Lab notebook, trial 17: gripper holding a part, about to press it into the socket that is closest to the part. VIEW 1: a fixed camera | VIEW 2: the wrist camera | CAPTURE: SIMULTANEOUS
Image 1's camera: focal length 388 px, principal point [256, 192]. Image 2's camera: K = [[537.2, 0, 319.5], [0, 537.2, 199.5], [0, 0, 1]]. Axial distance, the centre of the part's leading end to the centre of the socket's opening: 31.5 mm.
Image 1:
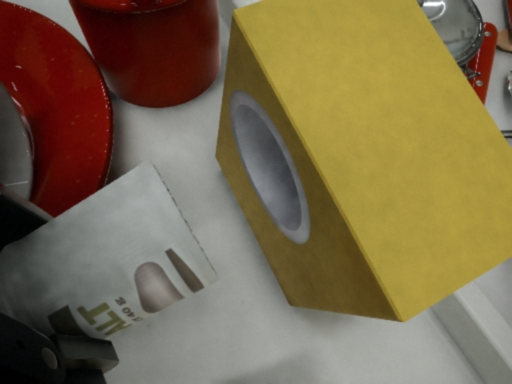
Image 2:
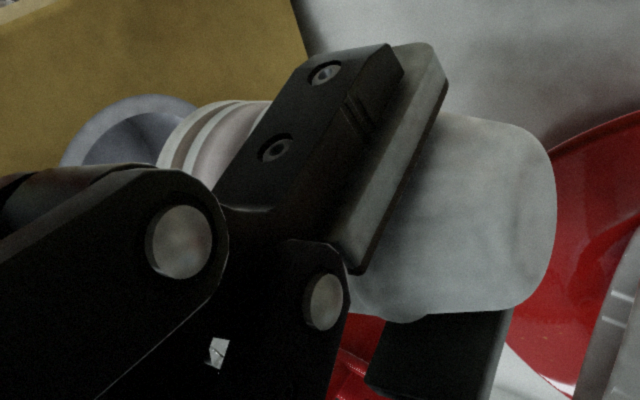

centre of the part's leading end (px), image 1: [185, 219]
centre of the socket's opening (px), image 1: [265, 169]
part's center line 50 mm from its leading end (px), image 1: [40, 301]
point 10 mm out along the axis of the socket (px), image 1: [239, 181]
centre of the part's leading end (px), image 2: [234, 198]
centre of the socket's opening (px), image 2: [157, 198]
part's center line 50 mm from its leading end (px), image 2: [422, 211]
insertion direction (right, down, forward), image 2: [-0.75, -0.15, 0.64]
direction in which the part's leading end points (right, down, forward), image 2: [-0.77, -0.05, 0.64]
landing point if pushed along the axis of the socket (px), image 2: [159, 181]
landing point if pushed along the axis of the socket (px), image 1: [268, 181]

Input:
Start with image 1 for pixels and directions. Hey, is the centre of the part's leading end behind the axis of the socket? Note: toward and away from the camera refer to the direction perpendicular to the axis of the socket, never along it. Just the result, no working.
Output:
yes

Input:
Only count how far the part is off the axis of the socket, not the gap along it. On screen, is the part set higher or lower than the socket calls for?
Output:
lower

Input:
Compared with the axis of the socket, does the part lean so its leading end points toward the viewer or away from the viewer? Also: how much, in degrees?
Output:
toward, 3°

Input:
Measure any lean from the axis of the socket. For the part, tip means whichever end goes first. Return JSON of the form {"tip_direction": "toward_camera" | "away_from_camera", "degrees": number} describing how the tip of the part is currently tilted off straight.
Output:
{"tip_direction": "toward_camera", "degrees": 3}

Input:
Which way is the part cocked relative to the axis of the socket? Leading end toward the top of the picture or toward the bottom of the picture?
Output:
up

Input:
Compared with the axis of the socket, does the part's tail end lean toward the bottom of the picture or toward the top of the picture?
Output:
down

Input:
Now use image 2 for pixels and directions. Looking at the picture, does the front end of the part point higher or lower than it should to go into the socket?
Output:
lower

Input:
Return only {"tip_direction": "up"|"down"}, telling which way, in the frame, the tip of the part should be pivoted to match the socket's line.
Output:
{"tip_direction": "up"}
